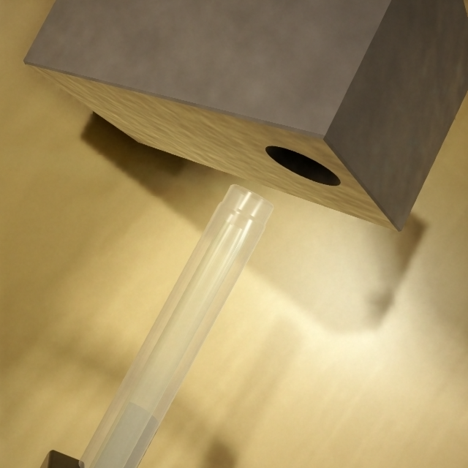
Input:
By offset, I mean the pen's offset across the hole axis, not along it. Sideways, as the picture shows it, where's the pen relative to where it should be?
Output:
Too far left
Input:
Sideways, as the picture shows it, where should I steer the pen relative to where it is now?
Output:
Further right
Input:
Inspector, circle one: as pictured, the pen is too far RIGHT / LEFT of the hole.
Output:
Left
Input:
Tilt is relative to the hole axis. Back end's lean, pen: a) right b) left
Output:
b
